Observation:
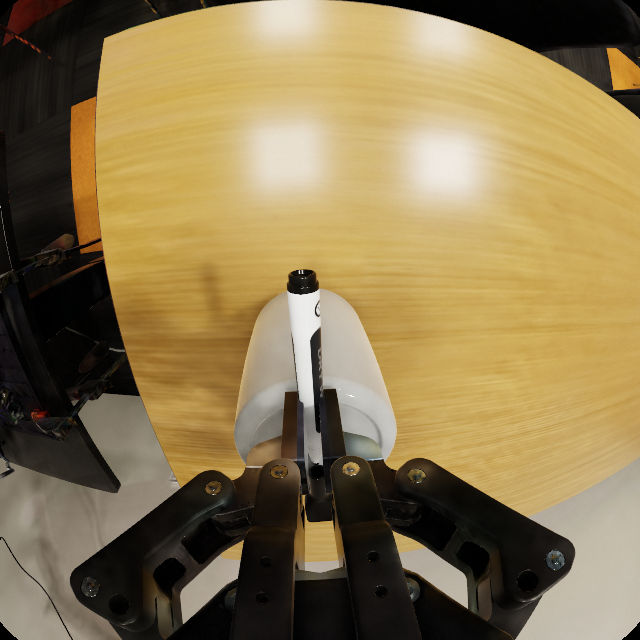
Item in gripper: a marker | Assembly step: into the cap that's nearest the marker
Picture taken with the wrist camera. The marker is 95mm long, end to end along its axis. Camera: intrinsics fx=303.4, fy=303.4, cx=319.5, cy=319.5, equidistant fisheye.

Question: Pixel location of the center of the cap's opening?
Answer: (317, 471)
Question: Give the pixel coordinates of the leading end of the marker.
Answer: (316, 465)
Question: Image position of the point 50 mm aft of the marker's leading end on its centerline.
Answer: (310, 387)
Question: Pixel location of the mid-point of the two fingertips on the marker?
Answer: (312, 408)
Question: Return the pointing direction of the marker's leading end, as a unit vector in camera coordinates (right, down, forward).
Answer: [0.04, 0.90, 0.44]
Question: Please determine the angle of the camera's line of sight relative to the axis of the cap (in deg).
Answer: 38°
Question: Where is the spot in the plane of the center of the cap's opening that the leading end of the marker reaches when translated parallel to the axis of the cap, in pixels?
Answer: (316, 468)
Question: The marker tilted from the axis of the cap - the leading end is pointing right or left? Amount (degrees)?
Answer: left, 1°
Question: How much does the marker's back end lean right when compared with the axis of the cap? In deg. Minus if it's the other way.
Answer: +1
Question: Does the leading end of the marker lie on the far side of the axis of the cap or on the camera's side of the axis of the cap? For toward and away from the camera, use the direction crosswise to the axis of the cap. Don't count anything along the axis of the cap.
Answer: far side
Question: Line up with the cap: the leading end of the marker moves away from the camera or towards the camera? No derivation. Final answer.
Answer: towards
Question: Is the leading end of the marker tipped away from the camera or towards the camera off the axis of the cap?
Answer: away
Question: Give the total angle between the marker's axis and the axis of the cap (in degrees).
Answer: 3°
